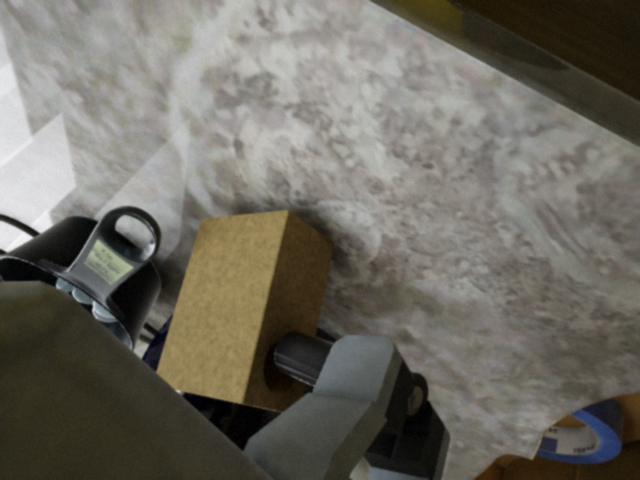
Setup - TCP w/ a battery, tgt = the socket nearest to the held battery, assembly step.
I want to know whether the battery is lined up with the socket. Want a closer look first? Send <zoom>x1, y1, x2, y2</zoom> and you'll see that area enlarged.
<zoom>210, 300, 360, 450</zoom>
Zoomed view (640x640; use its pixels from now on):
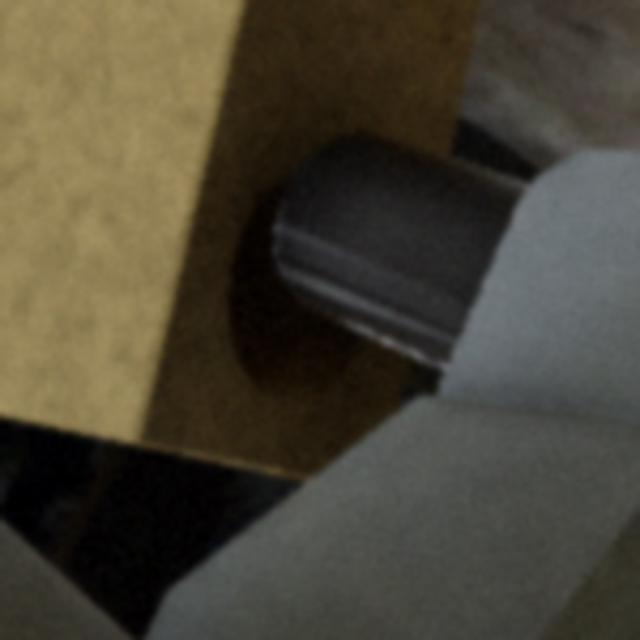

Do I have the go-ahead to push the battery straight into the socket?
No. Swing the battery's tail end 10 deg toward the top of the picture and 7 deg to the far side, pivoting on its leading end. Move the battery 5 mm toward the bottom of the picture. Then slide it straight in.

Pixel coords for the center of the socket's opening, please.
(306, 284)

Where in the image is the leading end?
(340, 217)

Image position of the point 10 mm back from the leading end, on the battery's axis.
(428, 253)

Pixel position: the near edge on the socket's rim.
(229, 275)

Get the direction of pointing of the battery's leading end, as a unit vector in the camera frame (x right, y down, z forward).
[-0.69, -0.10, 0.72]

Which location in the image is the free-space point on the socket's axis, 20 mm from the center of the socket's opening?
(518, 314)

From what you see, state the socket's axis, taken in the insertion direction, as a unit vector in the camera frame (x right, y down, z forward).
[-0.80, 0.04, 0.60]

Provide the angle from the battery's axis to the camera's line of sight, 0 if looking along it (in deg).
44

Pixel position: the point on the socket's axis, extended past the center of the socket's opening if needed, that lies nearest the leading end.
(327, 287)

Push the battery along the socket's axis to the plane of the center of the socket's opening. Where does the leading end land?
(320, 215)
